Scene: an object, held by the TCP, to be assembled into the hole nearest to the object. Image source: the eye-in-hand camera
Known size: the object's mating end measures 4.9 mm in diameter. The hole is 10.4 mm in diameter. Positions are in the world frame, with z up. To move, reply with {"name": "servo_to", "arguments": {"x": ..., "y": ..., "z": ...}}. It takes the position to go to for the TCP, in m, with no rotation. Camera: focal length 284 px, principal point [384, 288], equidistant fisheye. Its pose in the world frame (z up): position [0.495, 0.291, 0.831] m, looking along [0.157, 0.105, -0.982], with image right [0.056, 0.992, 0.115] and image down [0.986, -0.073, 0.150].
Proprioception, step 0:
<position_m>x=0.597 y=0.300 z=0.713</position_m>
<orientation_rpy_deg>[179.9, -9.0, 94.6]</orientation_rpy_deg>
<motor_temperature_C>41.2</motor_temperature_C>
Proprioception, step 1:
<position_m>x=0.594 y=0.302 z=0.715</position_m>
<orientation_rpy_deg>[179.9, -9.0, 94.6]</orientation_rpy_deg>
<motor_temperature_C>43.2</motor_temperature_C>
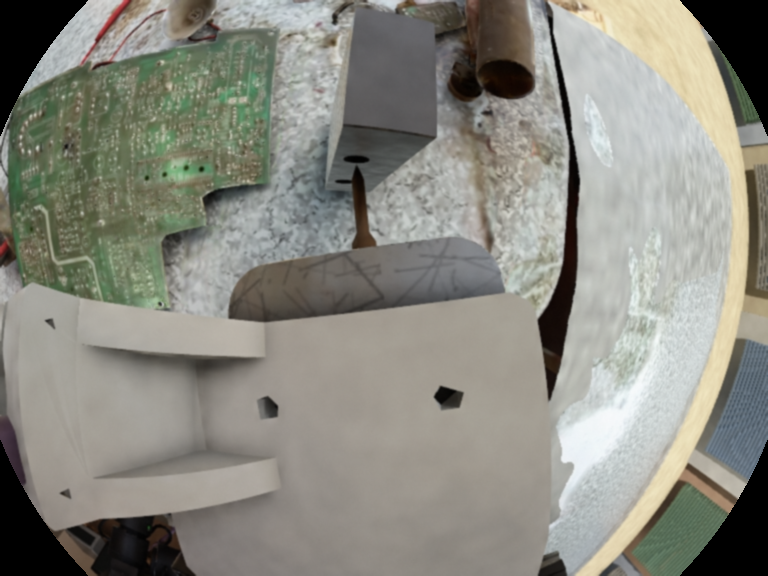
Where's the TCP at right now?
x=0.594 y=0.302 z=0.715
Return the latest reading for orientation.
[179.9, -9.0, 94.6]
